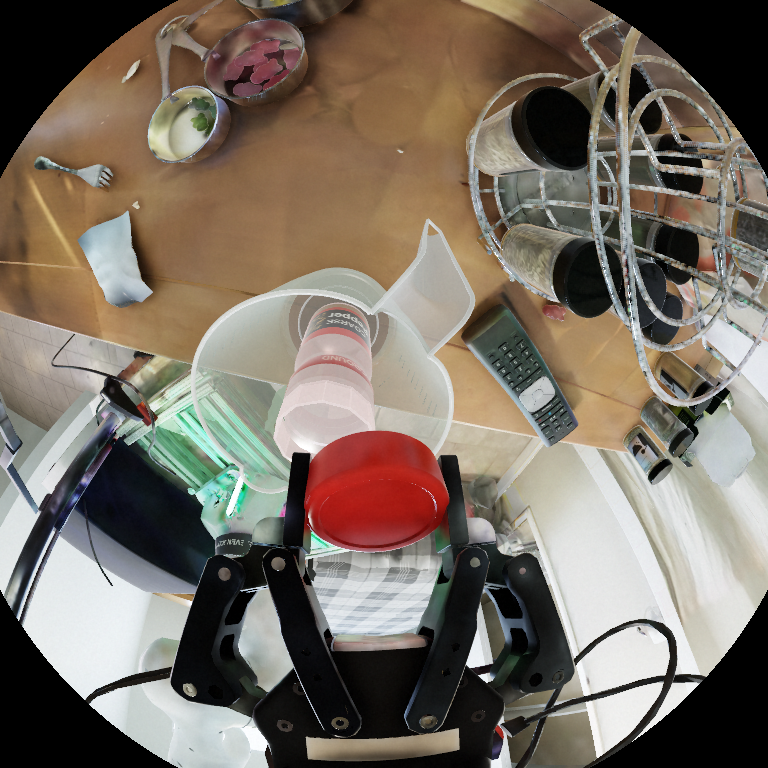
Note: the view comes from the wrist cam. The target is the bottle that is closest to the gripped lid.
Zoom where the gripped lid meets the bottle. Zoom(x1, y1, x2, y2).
zoom(240, 310, 530, 600)
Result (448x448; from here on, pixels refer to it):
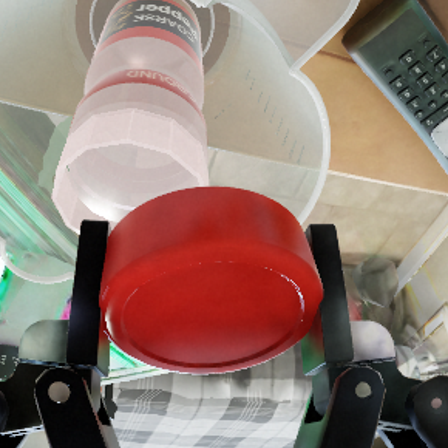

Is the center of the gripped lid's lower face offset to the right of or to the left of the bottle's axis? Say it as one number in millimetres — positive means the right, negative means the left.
22.3

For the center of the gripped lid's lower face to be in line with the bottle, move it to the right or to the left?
left

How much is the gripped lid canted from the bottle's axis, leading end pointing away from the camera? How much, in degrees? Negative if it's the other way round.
5

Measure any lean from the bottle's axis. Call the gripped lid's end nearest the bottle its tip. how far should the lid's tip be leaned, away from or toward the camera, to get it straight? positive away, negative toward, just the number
-5°

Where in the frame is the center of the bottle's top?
[129, 203]

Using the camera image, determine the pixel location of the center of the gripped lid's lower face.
[205, 264]

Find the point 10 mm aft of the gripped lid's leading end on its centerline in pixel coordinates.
[208, 293]

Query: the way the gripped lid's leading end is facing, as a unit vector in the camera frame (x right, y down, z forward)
[-0.10, -0.48, 0.87]

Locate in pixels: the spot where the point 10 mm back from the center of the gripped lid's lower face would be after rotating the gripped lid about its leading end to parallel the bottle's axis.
[207, 295]

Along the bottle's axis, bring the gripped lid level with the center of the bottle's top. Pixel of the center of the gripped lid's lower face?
[203, 205]
